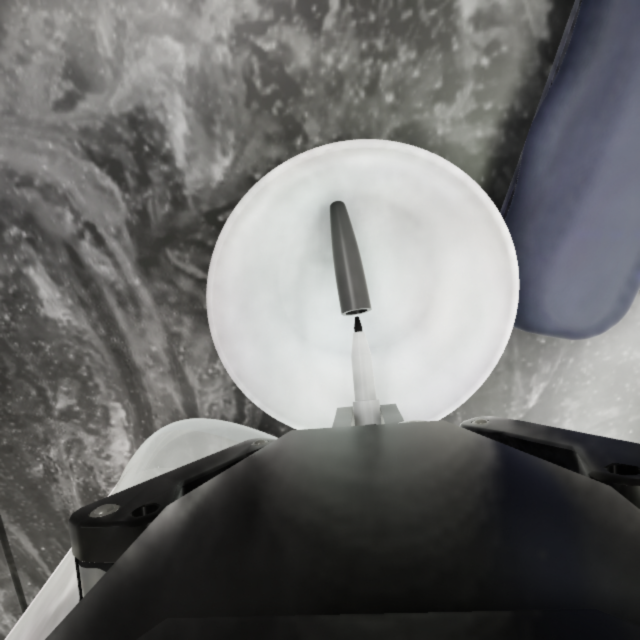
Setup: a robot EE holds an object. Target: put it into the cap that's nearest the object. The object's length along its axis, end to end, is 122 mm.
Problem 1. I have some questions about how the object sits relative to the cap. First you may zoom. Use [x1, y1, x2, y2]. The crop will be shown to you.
[290, 290, 390, 390]
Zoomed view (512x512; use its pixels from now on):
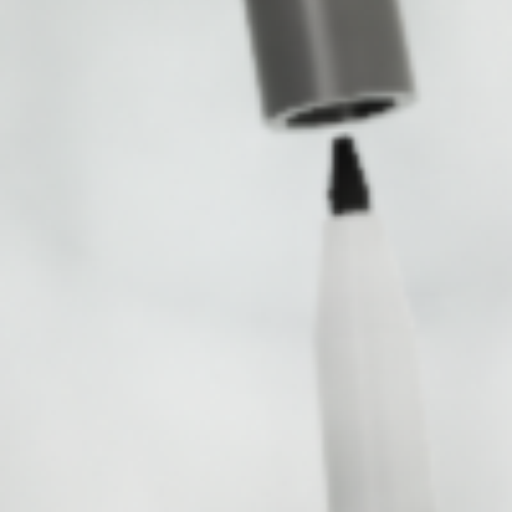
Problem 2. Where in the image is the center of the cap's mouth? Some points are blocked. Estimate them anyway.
[341, 112]
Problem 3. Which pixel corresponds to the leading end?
[342, 133]
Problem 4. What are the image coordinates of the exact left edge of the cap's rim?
[284, 123]
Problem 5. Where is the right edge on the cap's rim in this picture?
[398, 102]
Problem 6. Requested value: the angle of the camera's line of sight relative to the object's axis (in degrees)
79
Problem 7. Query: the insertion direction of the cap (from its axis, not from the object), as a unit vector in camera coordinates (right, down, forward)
[-0.16, -0.97, 0.17]
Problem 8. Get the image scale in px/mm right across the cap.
12.3
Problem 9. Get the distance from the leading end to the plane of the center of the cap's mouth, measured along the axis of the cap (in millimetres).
1.7
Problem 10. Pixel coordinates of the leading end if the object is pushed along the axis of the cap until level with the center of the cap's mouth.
[338, 113]
